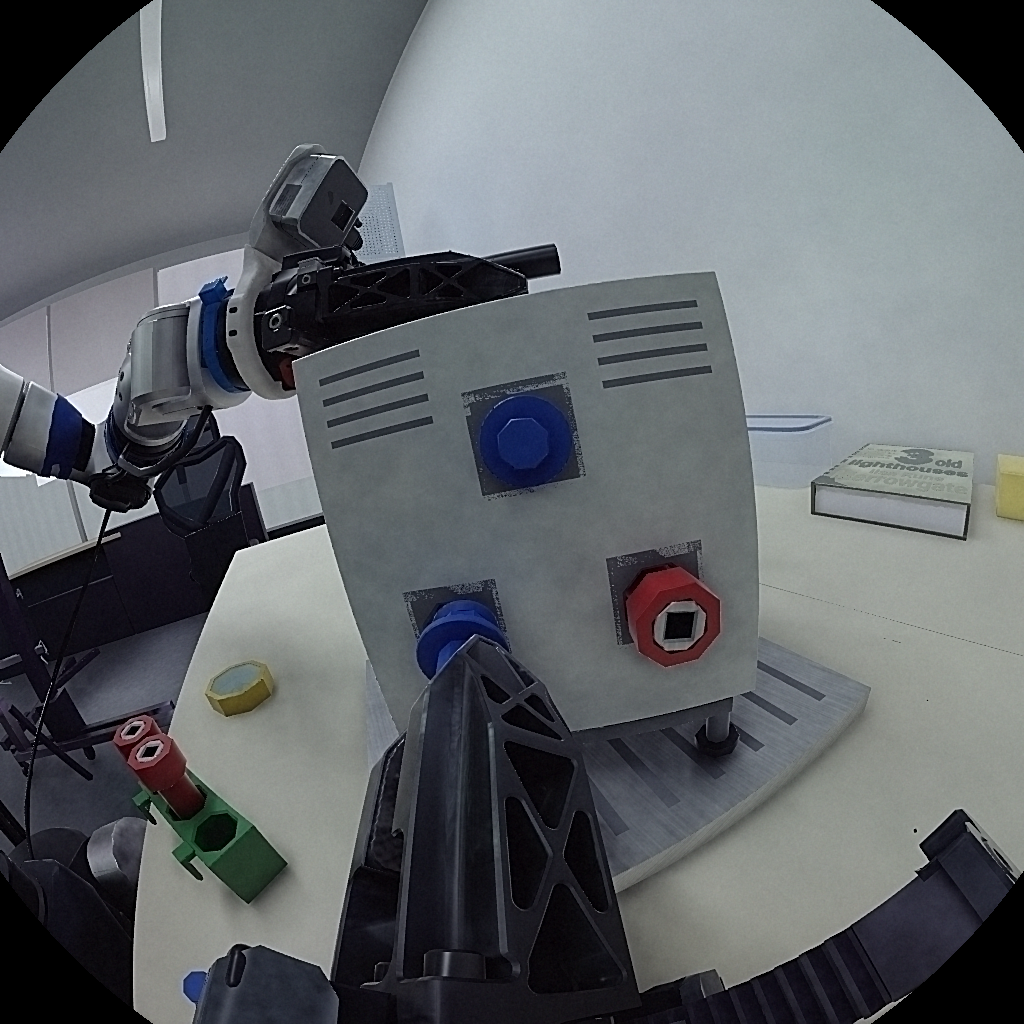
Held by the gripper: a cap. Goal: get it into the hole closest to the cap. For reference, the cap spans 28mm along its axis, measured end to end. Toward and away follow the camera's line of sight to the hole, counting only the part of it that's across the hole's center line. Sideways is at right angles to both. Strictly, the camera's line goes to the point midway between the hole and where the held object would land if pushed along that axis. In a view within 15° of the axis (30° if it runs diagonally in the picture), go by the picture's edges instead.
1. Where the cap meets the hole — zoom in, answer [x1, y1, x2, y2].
[410, 530, 580, 700]
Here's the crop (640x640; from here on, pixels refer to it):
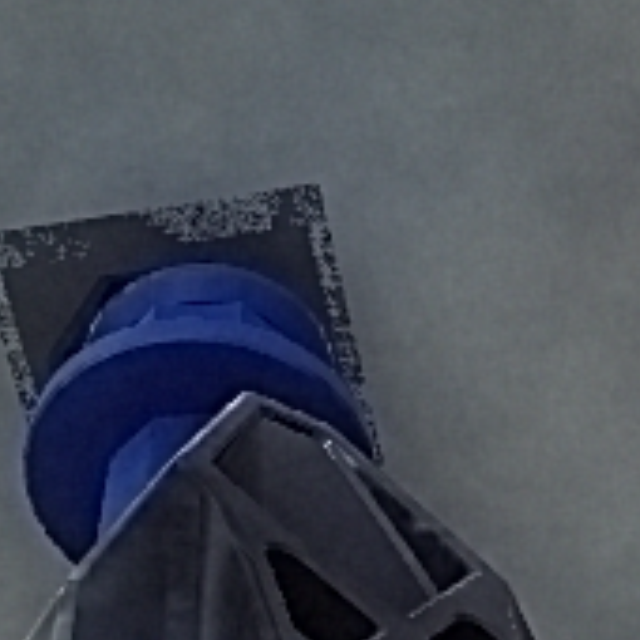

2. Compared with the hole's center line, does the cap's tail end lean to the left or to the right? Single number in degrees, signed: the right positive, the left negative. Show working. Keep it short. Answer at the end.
Leading end at (209, 356)
10 mm back along its center line: (202, 435)
If it were straight, that would be at (185, 421)
The difference has a component of 21.2 px to the right
At about 14.87 px/mm, that's 21.2 / 14.87 = 1.4 mm
Its tail end leans asin(1.4 / 10) = 8° that way, so its leading end points to the left
=> 8

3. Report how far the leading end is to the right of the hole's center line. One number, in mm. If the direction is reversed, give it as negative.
0.6

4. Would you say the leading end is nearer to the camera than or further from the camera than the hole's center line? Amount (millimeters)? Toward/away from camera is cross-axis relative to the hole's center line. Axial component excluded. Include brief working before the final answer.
Leading end at (209, 356), hole at (189, 387)
Gap along the axis ≈ 3.6 mm
Pushed straight in, it lands at (217, 335)
Its miss has a component of 58.9 px nearer to the camera
Scale that way ≈ 11.5 px/mm
Offset = 58.9 / 11.5 = 5.1 mm
=> 5.1 mm nearer

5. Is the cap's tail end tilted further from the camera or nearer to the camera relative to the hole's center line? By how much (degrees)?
4° further
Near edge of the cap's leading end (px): (247, 261)
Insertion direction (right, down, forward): [0.07, -0.20, 0.98]
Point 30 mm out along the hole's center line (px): (103, 613)
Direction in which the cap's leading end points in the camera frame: [-0.05, -0.31, 0.95]
